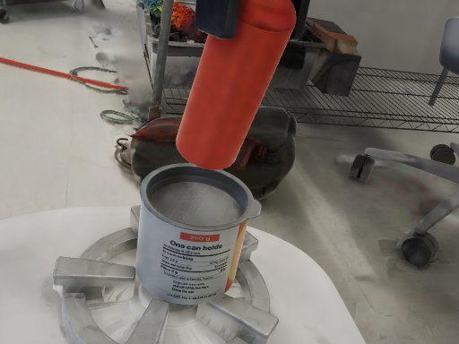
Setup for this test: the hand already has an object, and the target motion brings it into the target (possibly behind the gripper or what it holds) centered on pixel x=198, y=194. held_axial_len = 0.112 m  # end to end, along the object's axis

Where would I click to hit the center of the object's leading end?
(205, 149)
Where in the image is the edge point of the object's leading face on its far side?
(210, 130)
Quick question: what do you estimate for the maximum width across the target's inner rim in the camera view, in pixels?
101 px
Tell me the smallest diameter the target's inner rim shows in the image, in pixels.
57 px
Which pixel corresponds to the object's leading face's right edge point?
(235, 157)
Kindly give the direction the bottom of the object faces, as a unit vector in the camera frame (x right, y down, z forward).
[-0.30, 0.70, 0.65]
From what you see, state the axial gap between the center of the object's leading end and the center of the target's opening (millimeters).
30 mm
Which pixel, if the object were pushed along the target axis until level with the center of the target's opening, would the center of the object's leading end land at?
(197, 194)
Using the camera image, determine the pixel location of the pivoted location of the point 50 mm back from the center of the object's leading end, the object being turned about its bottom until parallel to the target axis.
(221, 61)
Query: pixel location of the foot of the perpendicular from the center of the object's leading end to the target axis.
(206, 148)
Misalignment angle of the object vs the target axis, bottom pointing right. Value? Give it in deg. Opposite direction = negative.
-8
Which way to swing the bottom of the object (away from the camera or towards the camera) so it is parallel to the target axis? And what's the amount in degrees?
towards, 11°
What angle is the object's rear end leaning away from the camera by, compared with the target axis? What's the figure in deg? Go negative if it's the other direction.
-11
